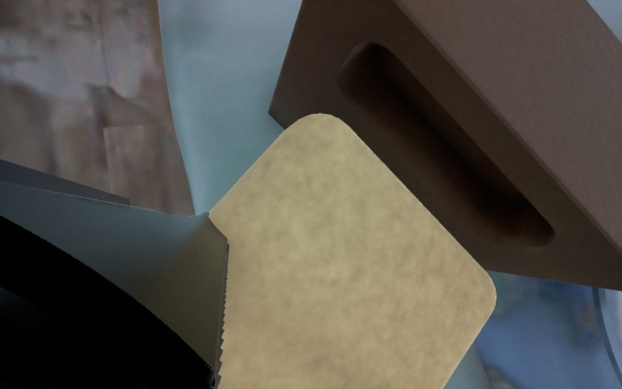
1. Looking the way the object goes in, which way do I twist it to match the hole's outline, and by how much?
Counterclockwise, 8°
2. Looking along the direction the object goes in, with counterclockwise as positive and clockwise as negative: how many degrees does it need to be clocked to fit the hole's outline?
8°
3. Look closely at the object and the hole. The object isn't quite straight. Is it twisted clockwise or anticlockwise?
clockwise
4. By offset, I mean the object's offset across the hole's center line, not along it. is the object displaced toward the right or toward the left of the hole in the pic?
toward the right
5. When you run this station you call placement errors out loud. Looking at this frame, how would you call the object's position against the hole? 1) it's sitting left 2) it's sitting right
2
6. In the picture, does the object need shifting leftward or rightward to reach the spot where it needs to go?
It needs shifting leftward.
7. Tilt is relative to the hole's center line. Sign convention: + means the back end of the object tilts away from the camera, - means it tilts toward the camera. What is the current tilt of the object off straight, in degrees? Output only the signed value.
+4
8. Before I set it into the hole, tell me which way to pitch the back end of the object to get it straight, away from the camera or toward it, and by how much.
Toward the camera by 4°
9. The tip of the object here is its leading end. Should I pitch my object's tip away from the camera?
Yes.
